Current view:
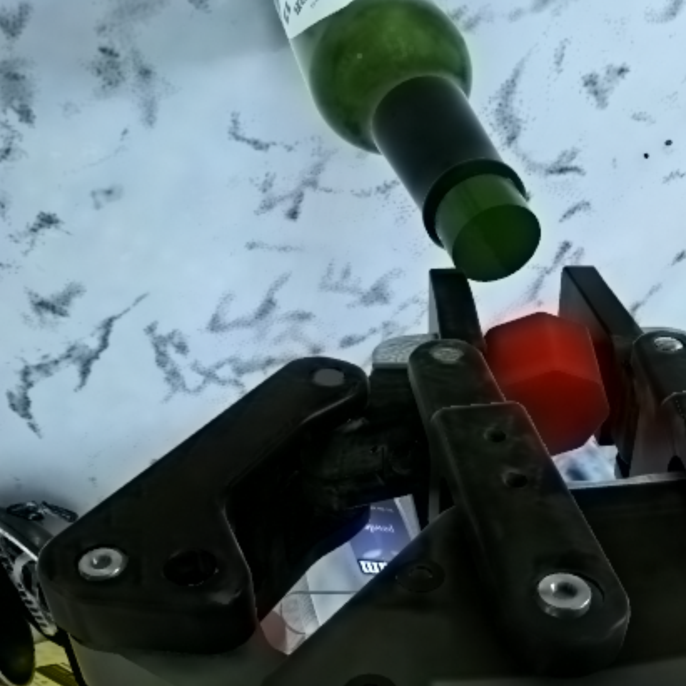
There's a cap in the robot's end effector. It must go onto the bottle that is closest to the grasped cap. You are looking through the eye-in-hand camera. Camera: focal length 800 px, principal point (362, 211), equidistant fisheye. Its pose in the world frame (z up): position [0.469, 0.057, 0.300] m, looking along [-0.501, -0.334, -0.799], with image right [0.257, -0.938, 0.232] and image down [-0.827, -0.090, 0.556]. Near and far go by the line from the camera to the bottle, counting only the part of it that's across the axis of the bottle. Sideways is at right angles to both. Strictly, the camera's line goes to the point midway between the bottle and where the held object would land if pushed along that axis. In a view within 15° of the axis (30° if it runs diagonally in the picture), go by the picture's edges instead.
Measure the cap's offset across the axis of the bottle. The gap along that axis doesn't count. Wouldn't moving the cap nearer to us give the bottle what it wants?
Yes
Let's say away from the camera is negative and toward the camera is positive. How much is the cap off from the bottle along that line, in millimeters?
-2.3 mm
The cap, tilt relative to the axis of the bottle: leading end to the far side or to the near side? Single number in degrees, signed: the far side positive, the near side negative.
9
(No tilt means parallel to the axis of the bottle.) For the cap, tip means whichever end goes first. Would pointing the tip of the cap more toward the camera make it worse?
No
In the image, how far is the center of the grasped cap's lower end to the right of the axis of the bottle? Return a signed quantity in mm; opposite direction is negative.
-5.7
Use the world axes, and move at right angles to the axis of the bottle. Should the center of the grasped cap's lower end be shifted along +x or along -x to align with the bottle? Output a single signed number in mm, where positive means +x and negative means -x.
5.6
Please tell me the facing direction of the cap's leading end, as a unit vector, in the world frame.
[0.01, -0.23, -0.97]
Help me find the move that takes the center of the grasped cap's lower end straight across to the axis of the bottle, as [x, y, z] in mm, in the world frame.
[5.6, -2.5, 0.0]
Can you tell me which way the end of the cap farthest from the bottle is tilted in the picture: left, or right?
Left
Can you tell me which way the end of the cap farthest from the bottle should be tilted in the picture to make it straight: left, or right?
Right
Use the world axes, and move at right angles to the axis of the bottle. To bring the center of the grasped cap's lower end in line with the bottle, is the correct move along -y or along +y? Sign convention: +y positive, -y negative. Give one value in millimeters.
-2.5
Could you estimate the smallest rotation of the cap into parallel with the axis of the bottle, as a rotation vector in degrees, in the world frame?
[14, 1, 0]
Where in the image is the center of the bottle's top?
(497, 244)
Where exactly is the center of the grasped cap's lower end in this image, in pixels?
(532, 362)
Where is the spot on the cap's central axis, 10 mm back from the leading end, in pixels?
(541, 400)
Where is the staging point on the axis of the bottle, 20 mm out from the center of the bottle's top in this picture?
(534, 305)
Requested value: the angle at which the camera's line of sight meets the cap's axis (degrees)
44
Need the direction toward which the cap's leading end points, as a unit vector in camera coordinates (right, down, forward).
[0.00, -0.53, 0.85]
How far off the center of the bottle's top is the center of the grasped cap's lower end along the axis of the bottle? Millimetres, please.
29.8 mm
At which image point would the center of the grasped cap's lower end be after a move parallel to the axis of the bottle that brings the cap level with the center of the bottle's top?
(477, 264)
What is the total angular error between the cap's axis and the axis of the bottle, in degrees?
14
